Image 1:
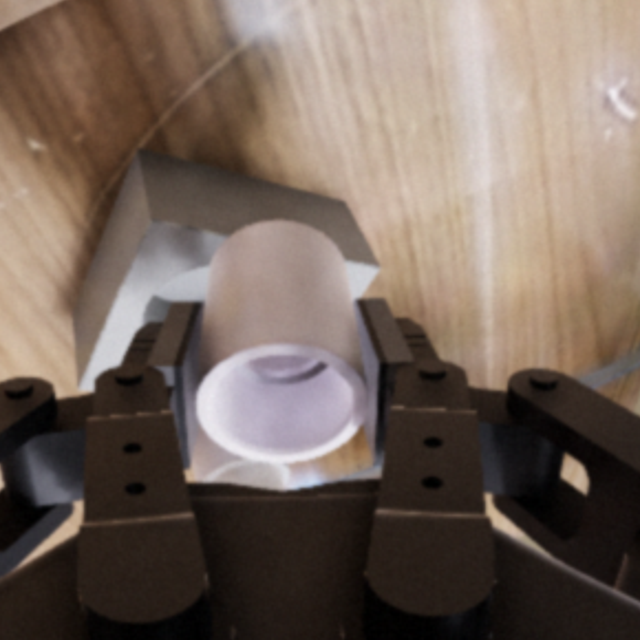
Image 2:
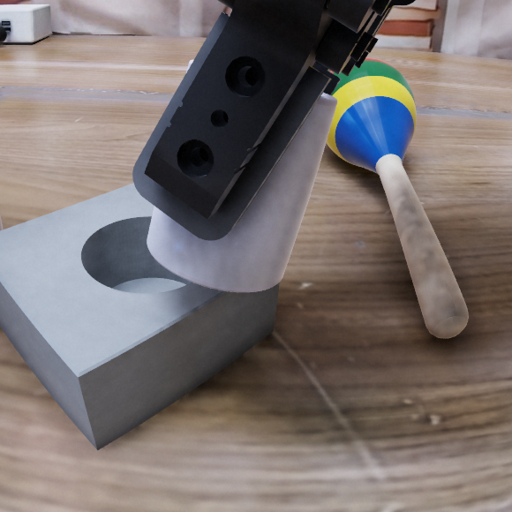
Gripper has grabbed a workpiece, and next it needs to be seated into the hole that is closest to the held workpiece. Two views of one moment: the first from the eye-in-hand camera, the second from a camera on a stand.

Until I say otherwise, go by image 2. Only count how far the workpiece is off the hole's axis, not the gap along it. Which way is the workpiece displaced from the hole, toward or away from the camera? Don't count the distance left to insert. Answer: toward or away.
toward
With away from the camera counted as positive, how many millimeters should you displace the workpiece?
24.2 mm
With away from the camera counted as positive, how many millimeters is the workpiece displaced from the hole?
-24.2 mm
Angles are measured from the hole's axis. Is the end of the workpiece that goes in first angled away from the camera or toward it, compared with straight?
toward
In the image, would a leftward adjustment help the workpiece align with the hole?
Yes
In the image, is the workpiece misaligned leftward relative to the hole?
No
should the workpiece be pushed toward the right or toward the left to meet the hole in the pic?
toward the left
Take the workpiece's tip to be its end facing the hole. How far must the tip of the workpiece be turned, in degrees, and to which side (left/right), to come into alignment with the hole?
13.5 degrees, right
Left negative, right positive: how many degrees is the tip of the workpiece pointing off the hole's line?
-13.5°
